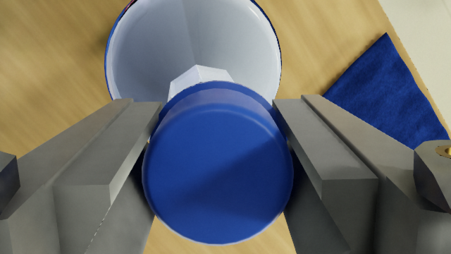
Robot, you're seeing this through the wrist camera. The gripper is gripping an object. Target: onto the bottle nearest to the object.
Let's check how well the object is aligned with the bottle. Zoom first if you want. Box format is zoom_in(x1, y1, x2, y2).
zoom_in(130, 0, 380, 250)
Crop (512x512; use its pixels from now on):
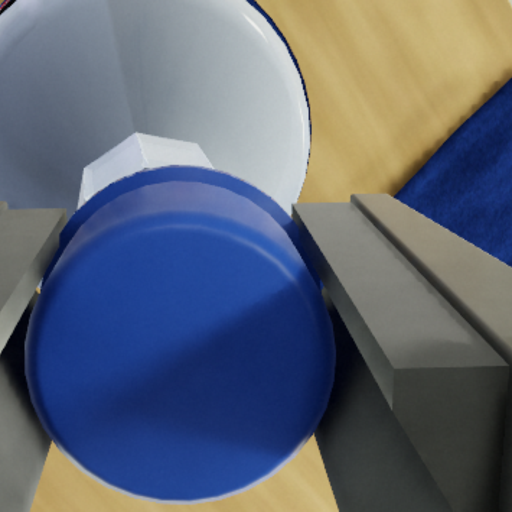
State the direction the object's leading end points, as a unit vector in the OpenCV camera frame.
[-0.01, -0.24, 0.97]
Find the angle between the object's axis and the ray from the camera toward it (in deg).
16
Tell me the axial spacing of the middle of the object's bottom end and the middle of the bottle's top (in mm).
29.9
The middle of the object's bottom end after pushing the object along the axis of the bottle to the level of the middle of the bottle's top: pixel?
(160, 230)
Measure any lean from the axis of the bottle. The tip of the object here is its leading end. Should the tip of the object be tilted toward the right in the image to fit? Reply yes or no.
no
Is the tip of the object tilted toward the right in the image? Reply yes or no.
yes
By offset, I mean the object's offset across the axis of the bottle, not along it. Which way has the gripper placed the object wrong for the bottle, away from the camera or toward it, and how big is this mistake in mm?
Toward the camera, 2.3 mm.
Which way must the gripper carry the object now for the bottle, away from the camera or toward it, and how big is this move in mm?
Away from the camera, 2.3 mm.
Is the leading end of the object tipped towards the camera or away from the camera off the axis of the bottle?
Away
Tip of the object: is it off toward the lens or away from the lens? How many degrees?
Away from the lens, 7°
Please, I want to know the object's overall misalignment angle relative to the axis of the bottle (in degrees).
8
